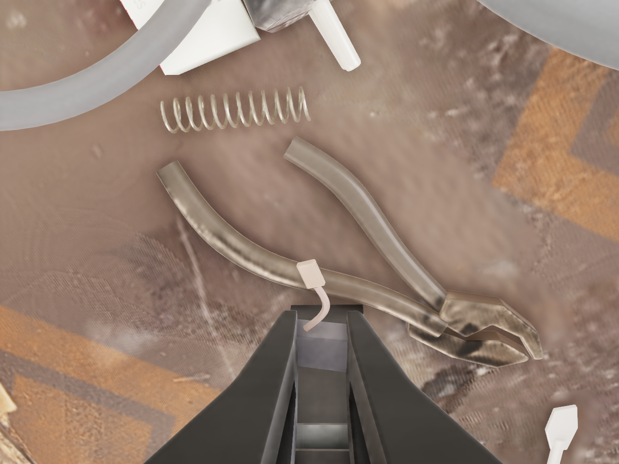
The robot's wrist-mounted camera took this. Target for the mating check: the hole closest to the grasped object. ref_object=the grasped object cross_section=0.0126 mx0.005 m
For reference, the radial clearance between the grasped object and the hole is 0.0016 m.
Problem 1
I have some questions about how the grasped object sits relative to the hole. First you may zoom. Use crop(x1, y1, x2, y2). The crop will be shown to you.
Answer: crop(120, 144, 440, 464)
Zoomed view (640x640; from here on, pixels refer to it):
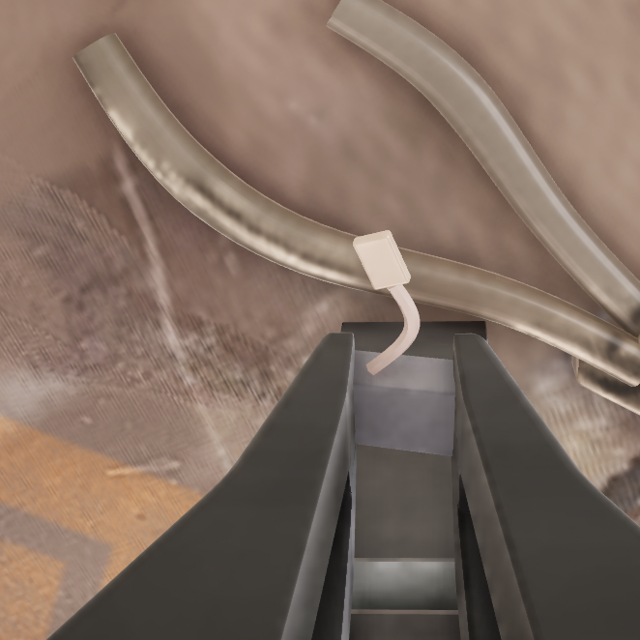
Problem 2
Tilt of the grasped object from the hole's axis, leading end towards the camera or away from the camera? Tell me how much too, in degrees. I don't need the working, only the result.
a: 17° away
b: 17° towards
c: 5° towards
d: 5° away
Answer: a
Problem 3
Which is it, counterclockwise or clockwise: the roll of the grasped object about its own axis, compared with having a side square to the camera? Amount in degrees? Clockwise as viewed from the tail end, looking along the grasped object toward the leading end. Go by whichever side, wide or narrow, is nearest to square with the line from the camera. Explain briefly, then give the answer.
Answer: Across its leading end, its midline runs from (351, 428) to (459, 440)
Square to the camera, that would run from (349, 436) to (459, 432)
So it's rolled about 11° clockwise
=> Clockwise, 11°
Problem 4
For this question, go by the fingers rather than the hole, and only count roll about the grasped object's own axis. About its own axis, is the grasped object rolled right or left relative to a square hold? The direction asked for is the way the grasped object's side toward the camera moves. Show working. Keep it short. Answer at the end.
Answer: Across its leading end, its midline runs from (351, 428) to (459, 440)
Square in the fingers, that would run from (349, 435) to (459, 433)
So it's rolled about 9° left
=> Left
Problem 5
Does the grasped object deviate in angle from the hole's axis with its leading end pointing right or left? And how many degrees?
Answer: 0°
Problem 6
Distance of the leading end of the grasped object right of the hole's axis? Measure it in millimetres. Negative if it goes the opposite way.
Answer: -0.3
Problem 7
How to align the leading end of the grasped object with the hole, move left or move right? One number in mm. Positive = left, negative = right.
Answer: -0.3
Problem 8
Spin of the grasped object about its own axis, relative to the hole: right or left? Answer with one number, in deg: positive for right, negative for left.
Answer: -8
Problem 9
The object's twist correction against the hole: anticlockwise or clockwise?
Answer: The twist correction is anticlockwise.
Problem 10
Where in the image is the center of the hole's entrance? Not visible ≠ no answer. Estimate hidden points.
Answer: (411, 585)
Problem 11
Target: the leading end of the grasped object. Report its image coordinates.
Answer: (404, 434)
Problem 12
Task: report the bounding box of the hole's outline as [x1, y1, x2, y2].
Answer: [342, 561, 479, 610]
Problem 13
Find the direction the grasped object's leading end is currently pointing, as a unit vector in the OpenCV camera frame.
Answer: [0.04, 0.81, 0.58]
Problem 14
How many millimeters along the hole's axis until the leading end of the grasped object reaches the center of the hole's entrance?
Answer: 21.0 mm
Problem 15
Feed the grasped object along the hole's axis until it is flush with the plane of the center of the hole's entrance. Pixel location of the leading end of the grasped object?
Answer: (409, 586)
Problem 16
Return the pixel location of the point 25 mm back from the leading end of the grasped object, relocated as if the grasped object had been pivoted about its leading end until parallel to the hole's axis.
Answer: (398, 227)
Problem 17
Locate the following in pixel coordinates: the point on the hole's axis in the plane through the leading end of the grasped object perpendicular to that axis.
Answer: (407, 432)
